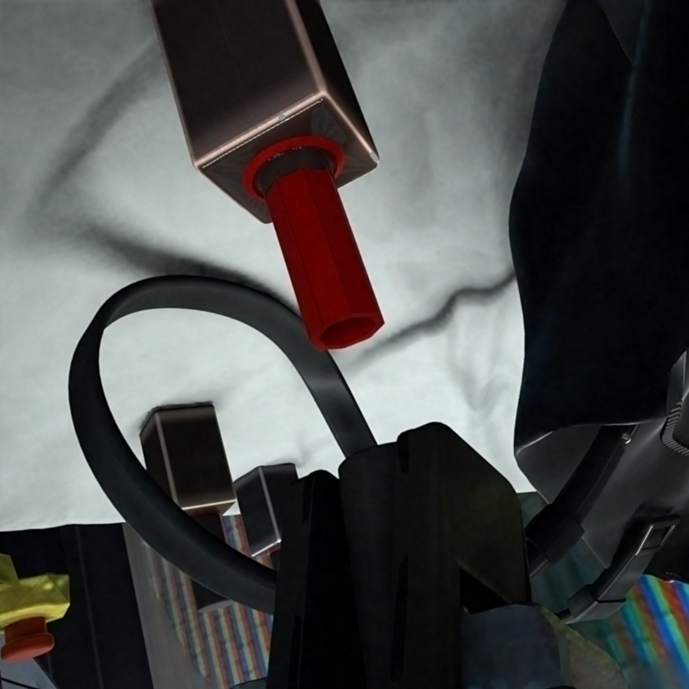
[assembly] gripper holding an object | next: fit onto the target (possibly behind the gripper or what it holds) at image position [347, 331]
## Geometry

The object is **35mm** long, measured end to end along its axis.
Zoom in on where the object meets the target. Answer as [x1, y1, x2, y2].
[170, 230, 500, 560]
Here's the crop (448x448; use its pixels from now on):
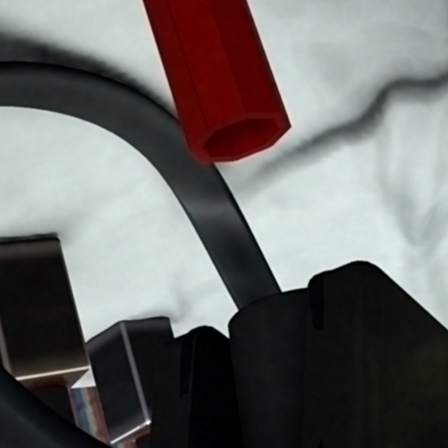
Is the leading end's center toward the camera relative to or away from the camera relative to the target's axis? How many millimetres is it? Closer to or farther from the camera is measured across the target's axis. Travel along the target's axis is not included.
0.6 mm toward
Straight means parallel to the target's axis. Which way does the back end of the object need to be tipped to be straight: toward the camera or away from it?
The back end needs to be tipped away from the camera.
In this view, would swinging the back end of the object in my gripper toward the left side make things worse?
Yes
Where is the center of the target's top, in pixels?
[240, 138]
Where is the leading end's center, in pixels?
[303, 314]
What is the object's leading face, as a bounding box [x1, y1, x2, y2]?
[227, 284, 378, 340]
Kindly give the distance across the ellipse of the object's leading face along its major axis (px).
153
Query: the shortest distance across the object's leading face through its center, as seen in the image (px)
51
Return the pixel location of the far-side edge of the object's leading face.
[309, 337]
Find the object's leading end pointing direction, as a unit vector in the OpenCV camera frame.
[-0.13, -0.87, 0.47]
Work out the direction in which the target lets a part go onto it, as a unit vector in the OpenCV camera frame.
[-0.29, -0.87, 0.39]
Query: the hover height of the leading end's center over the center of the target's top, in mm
22.7
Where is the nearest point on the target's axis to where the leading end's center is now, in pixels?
[300, 316]
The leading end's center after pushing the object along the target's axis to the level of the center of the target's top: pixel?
[243, 135]
